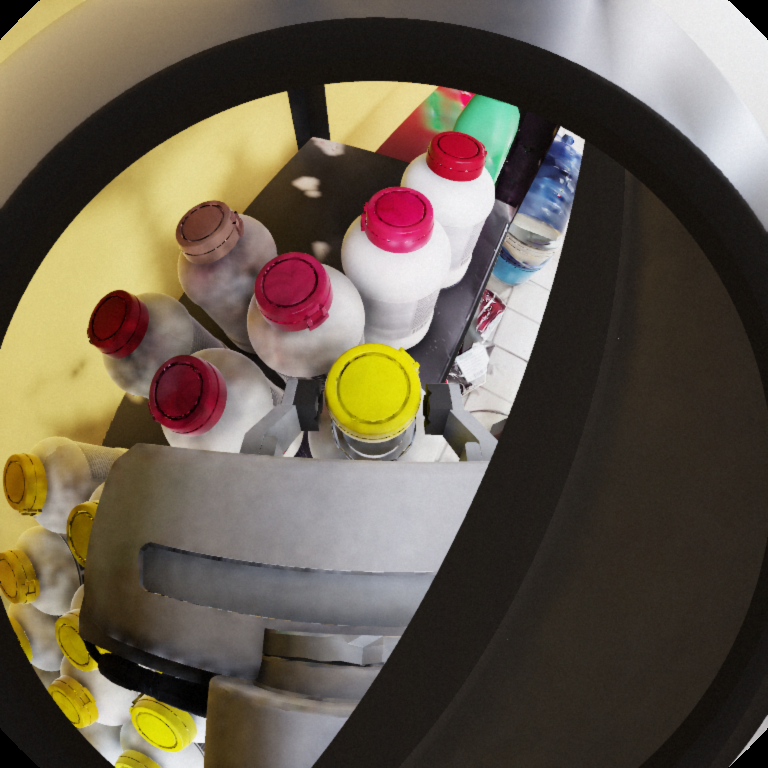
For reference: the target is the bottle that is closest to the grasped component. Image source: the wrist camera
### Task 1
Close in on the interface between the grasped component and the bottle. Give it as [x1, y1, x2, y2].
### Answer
[270, 280, 480, 490]
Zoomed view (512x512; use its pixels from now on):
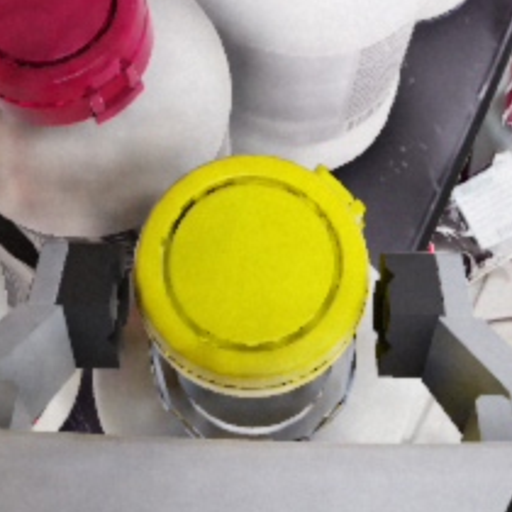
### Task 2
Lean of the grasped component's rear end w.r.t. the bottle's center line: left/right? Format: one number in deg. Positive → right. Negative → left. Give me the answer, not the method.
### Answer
+1
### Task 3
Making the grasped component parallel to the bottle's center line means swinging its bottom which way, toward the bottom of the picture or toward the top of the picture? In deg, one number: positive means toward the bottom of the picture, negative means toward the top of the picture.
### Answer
0
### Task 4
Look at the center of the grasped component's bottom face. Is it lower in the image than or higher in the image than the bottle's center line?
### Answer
higher
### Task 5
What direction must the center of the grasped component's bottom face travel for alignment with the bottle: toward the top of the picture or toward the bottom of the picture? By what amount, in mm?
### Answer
down, 13.0 mm
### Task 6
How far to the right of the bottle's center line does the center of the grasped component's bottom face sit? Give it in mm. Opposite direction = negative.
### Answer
+0.3
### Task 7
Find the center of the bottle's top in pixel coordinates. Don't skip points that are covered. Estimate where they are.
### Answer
x=253, y=347
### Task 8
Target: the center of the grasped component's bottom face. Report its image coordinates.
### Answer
x=255, y=278
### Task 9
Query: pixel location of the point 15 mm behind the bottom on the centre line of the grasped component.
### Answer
x=255, y=260
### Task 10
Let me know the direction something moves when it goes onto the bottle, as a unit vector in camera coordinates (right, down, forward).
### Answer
[-0.02, 0.25, 0.97]
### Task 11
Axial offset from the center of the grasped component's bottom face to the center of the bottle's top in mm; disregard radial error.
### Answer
Hard to tell when looking along the axis: about 0 to 8 mm. A side view would settle it.
